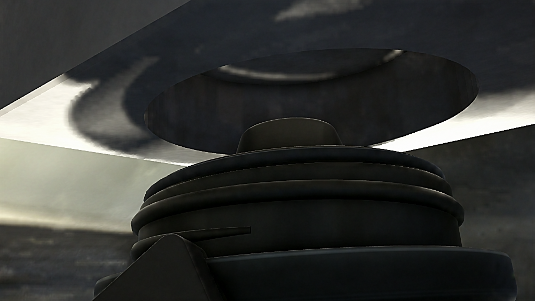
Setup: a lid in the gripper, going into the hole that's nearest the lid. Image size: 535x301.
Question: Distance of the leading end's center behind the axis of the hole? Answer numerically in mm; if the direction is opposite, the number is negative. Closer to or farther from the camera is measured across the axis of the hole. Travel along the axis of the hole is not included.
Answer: 5.9
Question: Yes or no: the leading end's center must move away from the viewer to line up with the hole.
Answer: no
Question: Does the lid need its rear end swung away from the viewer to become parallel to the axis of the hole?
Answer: yes
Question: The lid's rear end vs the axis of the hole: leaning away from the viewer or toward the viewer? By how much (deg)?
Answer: 6° toward
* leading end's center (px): (288, 135)
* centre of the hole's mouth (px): (308, 118)
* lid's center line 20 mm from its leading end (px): (294, 212)
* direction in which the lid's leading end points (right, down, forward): [-0.06, -0.94, 0.33]
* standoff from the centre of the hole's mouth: 2.2 mm
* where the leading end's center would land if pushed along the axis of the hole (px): (287, 127)
